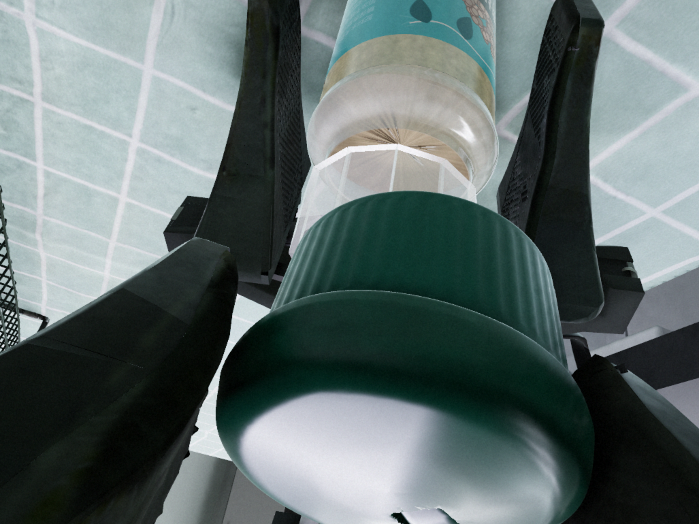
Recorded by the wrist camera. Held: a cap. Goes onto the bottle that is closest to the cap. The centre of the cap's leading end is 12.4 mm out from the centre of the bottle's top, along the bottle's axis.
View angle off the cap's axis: 46°
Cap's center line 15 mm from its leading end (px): (404, 396)
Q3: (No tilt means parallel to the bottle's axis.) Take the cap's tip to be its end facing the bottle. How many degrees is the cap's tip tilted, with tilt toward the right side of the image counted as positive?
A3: 2°
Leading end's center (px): (416, 295)
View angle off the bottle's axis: 59°
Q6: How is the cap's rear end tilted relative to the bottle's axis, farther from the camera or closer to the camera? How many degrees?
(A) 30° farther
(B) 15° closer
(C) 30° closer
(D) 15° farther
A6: B
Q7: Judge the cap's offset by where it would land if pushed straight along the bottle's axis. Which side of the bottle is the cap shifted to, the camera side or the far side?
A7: The camera side, 14.4 mm.
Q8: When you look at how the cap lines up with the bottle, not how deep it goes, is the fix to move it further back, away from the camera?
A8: Yes
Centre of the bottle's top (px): (380, 266)
